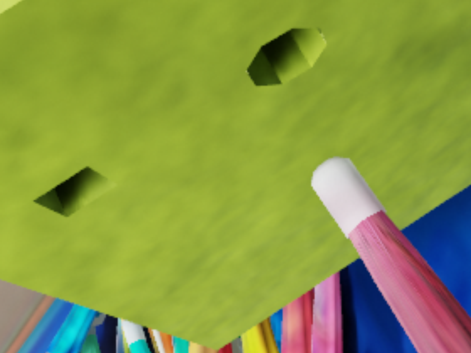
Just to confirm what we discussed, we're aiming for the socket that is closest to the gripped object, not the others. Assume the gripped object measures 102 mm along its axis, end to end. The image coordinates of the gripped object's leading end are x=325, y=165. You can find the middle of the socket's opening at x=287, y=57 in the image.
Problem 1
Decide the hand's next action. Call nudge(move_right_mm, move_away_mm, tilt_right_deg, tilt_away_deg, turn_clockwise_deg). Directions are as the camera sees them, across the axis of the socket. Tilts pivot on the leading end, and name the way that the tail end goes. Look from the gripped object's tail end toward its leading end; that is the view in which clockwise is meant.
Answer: nudge(2.6, -7.2, -3, -5, 0)
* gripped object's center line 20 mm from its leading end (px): x=430, y=315
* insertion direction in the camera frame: [-0.51, -0.75, 0.44]
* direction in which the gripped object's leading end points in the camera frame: [-0.57, -0.75, 0.35]
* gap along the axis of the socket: 10 mm
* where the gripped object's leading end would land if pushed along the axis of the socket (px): x=284, y=96
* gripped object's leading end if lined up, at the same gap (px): x=331, y=128
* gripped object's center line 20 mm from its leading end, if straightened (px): x=418, y=319
